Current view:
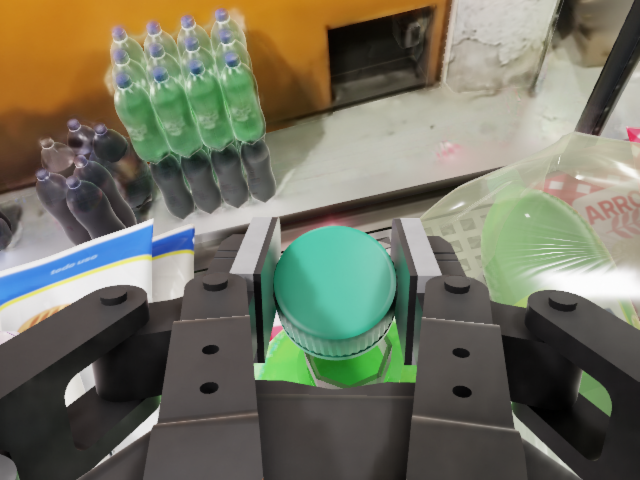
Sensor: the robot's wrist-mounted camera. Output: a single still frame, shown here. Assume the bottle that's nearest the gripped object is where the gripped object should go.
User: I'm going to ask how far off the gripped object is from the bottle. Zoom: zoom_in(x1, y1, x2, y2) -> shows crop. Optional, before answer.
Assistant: zoom_in(230, 220, 440, 430)
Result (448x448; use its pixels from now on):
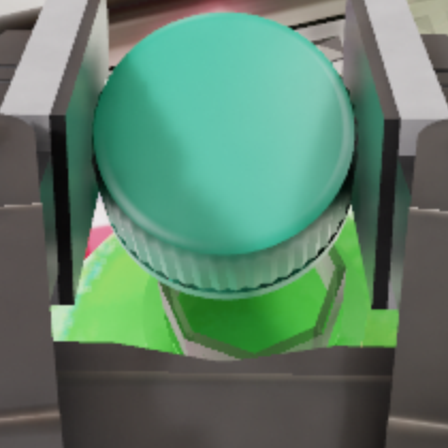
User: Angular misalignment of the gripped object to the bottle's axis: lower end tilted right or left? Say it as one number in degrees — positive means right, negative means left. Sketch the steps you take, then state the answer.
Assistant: Lower end at [226, 175]
10 mm back along its center line: [224, 146]
If it were straight, that would be at [223, 137]
The difference has a component of 0.8 px right
At about 8.49 px/mm, that's 0.8 / 8.49 = 0.1 mm
Its top leans asin(0.1 / 10) = 1° that way, so its lower end points left
So: -1
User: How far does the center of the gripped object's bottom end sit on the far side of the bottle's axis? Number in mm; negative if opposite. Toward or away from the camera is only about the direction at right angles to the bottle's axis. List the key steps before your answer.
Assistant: Lower end at [226, 175], bottle at [251, 270]
Gap along the axis ≈ 21.2 mm
Pushed straight on, it lands at [233, 243]
Its miss has a component of 28.2 px farther from the camera
Scale that way ≈ 6.77 px/mm
Offset = 28.2 / 6.77 = 4.2 mm
So: +4.2
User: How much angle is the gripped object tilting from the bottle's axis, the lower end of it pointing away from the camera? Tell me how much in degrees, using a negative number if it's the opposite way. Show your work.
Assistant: If it were straight, the gripped object would be seen about 26° from end-on
It's seen about 20° from end-on
Its top leans 26 - 20 = 6° closer to the camera, so its lower end points farther from the camera
So: +6
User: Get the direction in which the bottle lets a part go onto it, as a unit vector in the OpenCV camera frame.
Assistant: [0.07, 0.54, 0.84]
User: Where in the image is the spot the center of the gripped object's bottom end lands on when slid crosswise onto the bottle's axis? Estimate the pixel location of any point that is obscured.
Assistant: [247, 204]
